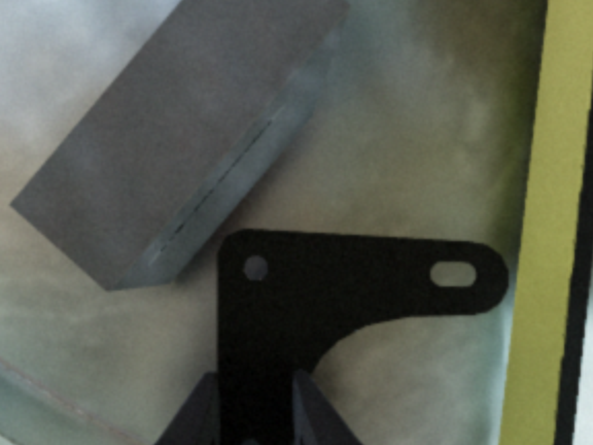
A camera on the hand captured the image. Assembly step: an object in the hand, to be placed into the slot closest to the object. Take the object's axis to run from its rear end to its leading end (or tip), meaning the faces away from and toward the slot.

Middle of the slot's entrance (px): [216, 185]
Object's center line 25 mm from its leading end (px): [291, 306]
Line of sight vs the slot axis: 78°
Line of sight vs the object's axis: 85°
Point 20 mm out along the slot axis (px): [273, 234]
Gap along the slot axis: 10.9 mm
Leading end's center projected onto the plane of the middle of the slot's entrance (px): [195, 210]
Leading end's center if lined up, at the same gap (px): [247, 211]

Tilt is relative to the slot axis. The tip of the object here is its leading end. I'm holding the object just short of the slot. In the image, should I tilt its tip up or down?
Down

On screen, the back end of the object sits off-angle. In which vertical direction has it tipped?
Down

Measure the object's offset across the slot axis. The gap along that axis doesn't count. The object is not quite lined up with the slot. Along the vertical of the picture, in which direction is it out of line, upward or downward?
Downward

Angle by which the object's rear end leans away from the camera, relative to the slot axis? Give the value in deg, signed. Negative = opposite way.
1

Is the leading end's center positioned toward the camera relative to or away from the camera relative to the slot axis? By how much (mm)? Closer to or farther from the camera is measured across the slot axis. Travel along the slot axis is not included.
Can't tell exactly from this view: probably between 9.0 mm toward and 2.0 mm away. I'd look again from closer, or from another side.
